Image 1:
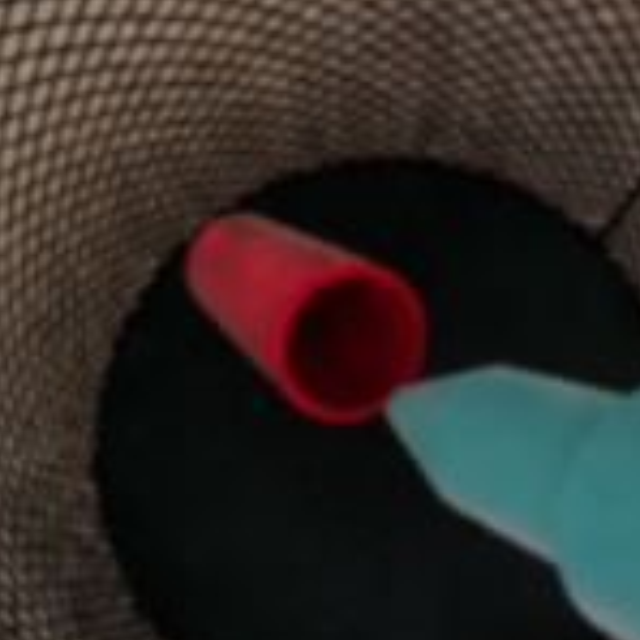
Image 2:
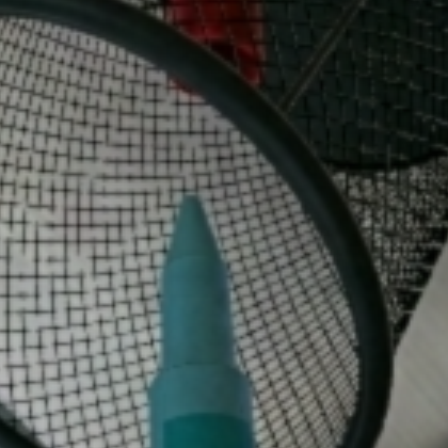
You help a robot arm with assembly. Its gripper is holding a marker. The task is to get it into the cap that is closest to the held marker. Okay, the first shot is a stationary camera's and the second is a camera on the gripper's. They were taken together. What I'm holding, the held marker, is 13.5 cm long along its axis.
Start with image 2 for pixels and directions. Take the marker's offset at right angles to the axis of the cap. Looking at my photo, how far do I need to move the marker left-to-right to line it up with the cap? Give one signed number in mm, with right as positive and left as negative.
+4.8 mm

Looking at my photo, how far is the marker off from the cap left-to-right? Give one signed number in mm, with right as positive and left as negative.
-4.8 mm

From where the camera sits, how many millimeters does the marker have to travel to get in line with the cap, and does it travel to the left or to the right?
4.8 mm, to the right

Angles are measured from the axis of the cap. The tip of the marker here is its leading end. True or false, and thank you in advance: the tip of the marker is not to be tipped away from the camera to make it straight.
True

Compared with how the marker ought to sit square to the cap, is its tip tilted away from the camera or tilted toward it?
Away from the camera
